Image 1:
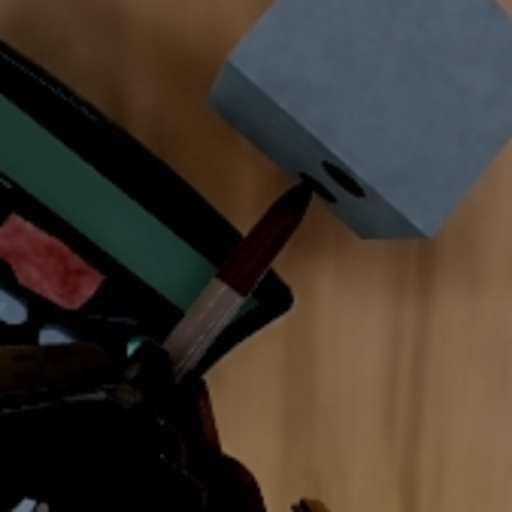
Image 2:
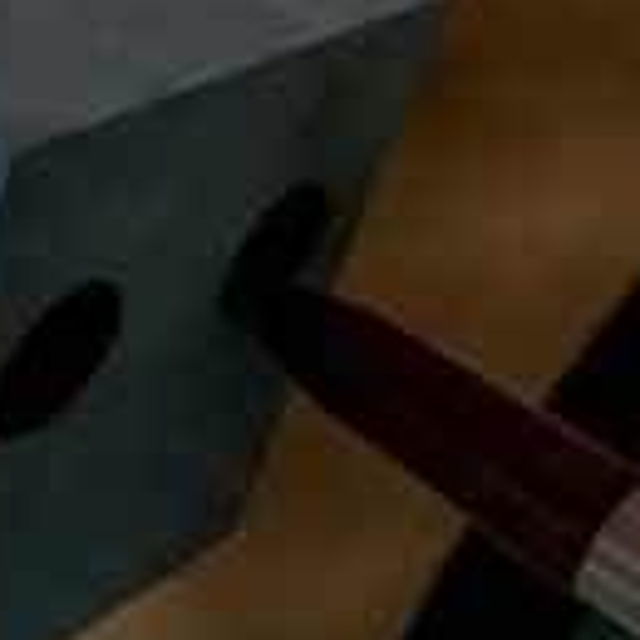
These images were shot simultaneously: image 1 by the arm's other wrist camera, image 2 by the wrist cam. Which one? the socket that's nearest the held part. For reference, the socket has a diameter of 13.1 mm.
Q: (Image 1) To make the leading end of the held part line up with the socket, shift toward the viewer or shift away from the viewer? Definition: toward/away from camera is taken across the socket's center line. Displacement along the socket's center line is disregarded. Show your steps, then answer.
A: Image 1: leading end at (309, 182), socket at (317, 188)
Image 2: leading end at (253, 295), socket at (274, 252)
Let g be the gap along the axis, d the offset away from image 1's camera, and s the offset to the right in image 1
s ≈ -2.5 mm
In image 1 it looks 0.3 mm out along the axis: 0.98 g + 0.2 d = 0.3
In image 2 it looks 3.6 mm across the axis (down is positive): -0.65 d - 0.76 s = 3.6
Solving: g = 0.8 mm, d = -2.6 mm
Answer: away
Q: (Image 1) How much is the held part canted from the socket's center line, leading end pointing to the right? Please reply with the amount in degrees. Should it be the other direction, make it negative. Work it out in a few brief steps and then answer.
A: Leading end at (309, 182)
50 mm back along its center line: (190, 339)
If it were straight, that would be at (184, 334)
The difference has a component of 7.9 px to the right
At about 4.01 px/mm, that's 7.9 / 4.01 = 2.0 mm
Its tail end leans asin(2.0 / 50) = 2° that way, so its leading end points to the left
Answer: -2
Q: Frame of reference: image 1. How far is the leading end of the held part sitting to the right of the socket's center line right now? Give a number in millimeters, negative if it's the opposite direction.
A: -2.5
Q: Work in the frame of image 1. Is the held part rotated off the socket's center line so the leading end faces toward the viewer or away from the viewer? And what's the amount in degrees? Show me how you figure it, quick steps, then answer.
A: If it were straight, the held part would be seen about 78° from end-on
It's seen about 77° from end-on
Its tail end leans 78 - 77 = 1° toward the viewer, so its leading end points away from the viewer
Answer: 1° away
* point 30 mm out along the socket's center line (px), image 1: (244, 276)
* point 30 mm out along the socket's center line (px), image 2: (587, 466)
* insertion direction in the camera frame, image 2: [-0.81, -0.54, 0.22]
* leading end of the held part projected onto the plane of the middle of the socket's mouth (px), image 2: (245, 290)
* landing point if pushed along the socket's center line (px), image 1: (311, 180)
